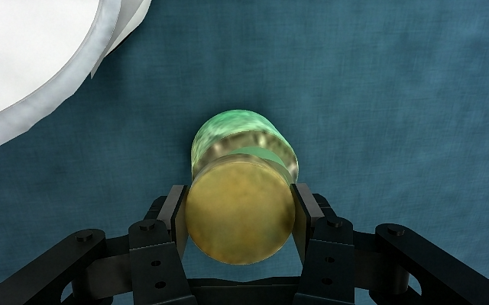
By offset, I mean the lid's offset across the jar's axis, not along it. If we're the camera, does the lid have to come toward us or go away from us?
away from us

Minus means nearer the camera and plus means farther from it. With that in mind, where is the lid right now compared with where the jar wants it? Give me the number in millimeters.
-5.6 mm

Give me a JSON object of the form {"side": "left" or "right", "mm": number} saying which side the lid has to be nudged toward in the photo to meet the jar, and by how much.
{"side": "right", "mm": 7.3}

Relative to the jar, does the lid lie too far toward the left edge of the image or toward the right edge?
It lies too far toward the left edge.

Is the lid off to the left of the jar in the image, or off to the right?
It's off to the left.

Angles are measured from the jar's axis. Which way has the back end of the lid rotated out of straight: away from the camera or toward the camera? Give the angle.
Toward the camera, 15°

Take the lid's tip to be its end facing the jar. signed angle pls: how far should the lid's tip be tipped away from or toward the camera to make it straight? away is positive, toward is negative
-15°

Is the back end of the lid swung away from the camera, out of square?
No

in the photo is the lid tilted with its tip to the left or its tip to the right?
right

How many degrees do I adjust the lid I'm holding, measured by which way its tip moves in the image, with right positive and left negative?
-5°
